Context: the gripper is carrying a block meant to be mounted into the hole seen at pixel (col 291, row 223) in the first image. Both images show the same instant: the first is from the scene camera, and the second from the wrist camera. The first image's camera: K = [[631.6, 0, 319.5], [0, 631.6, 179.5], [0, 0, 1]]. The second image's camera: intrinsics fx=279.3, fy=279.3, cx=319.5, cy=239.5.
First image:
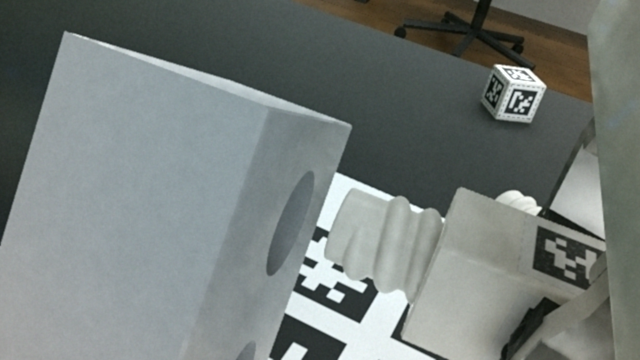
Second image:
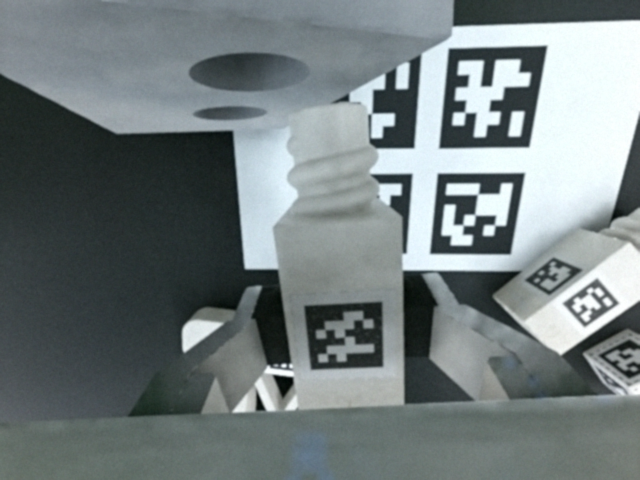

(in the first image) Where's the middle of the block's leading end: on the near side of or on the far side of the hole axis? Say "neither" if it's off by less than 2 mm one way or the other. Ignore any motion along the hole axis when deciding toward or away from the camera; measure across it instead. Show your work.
The first image: leading end at (338, 222), hole at (291, 223)
The second image: leading end at (327, 111), hole at (252, 75)
Let g be the gap along the axis, d the offset away from the first image's camera, and s the offset downward in the first image
s ≈ -4.5 mm
In the first image it looks 11.1 mm out along the axis: 0.98 g + 0.21 d = 11.1
In the second image it looks 17.7 mm across the axis (right is positive): 0.92 d - 0.39 s = 17.7
Solving: g = 7.6 mm, d = 17.3 mm
=> Far side
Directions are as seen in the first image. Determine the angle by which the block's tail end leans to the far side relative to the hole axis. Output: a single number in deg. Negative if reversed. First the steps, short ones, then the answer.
Leading end at (338, 222)
50 mm back along its center line: (524, 298)
If it were straight, that would be at (526, 297)
The difference has a component of 0.7 px to the far side
At about 0.7 px/mm, that's 0.7 / 0.7 = 1.0 mm
Its tail end leans asin(1.0 / 50) = 1° that way, so its leading end points to the near side
=> 1
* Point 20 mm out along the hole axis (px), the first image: (370, 255)
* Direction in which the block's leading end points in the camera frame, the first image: [-0.91, -0.36, 0.17]
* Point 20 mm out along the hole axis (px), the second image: (263, 166)
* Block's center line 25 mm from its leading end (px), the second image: (335, 208)
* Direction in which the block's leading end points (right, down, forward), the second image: [-0.09, -0.96, -0.27]
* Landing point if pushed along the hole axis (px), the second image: (325, 77)
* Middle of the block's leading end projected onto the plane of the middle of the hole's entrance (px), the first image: (311, 211)
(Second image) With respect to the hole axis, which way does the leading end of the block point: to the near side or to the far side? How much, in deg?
1° to the near side
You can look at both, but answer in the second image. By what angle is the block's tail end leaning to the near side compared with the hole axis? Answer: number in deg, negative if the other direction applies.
-1
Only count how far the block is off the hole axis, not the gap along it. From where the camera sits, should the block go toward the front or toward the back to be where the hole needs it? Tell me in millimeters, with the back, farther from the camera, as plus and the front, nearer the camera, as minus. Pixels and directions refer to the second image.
-4.7 mm
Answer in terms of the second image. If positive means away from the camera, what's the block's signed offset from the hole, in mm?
+4.7 mm
